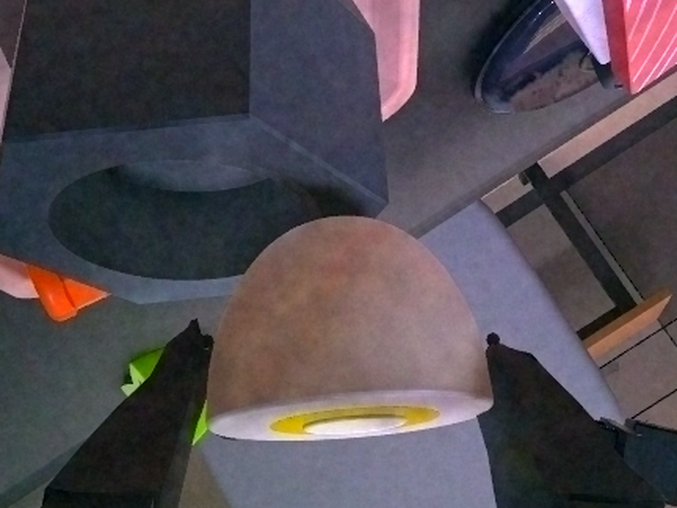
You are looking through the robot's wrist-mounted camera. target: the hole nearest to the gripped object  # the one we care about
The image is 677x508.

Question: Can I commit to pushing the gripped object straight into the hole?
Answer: Not yet. Tilt the gripped object's back end 8° nearer to the camera, pivoting on its leading end. Shift the gripped object 23 mm to the left and 7 mm further from the camera. Then push it straight in.
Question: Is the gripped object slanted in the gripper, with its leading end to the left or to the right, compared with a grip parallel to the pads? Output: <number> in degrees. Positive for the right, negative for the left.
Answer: -5
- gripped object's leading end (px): x=340, y=223
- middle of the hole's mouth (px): x=184, y=227
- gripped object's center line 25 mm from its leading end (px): x=349, y=392
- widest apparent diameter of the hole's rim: 263 px
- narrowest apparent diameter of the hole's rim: 120 px
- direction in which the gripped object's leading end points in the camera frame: [-0.08, -0.92, 0.39]
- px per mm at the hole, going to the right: 6.7
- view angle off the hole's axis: 62°
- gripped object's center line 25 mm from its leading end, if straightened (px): x=348, y=386
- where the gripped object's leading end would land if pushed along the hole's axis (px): x=339, y=203
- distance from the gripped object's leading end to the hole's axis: 25 mm
